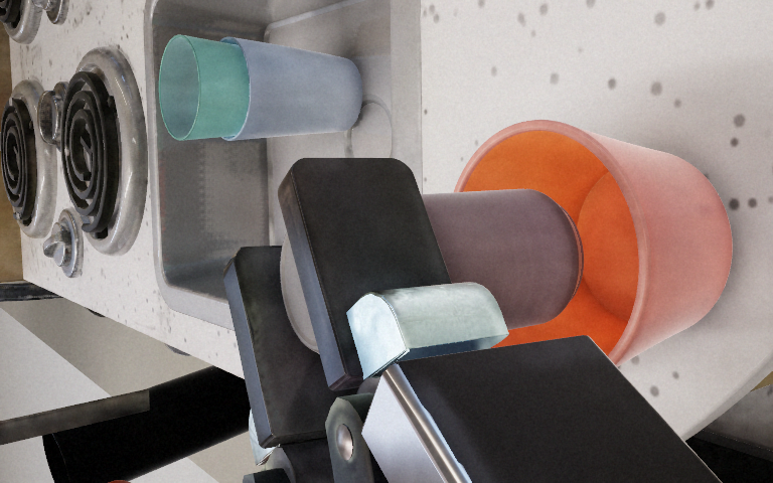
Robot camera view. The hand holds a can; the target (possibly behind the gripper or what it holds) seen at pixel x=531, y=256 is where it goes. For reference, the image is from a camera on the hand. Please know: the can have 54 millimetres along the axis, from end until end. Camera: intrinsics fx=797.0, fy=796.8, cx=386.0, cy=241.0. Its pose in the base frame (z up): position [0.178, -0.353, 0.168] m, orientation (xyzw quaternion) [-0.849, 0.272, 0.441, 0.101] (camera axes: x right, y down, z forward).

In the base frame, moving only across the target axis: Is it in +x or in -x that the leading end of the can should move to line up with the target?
-x
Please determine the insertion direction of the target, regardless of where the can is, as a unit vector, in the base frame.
[0.00, 0.00, -1.00]
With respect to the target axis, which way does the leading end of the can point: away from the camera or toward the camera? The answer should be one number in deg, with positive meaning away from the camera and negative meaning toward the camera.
-3
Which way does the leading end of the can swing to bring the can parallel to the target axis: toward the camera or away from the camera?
away
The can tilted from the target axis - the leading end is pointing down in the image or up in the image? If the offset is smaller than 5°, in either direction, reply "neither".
neither
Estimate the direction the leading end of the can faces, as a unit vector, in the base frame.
[0.05, -0.02, -1.00]
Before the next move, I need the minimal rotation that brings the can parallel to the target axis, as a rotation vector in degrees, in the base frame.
[1, 3, 0]
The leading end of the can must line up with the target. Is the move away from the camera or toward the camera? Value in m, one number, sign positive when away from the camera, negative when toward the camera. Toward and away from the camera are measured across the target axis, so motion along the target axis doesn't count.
0.0057
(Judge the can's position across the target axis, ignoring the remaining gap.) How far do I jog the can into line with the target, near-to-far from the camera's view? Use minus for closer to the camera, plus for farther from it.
+5.7 mm
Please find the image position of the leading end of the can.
[540, 255]
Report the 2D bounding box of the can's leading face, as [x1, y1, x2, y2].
[500, 195, 586, 315]
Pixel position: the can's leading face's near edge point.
[585, 250]
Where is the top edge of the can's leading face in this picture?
[533, 195]
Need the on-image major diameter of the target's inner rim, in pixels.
252 px
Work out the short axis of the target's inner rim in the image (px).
186 px
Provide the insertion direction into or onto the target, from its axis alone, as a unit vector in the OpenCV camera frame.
[0.80, -0.07, 0.59]
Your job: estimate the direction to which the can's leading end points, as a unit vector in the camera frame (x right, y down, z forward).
[0.84, -0.08, 0.54]
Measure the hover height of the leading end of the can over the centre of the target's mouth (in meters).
0.0033 m
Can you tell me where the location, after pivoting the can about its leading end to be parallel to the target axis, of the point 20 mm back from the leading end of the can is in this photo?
[469, 263]
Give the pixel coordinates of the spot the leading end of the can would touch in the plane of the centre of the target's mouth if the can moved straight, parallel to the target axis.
[551, 253]
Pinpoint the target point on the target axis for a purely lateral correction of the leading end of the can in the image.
[521, 257]
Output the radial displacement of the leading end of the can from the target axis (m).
0.0057 m
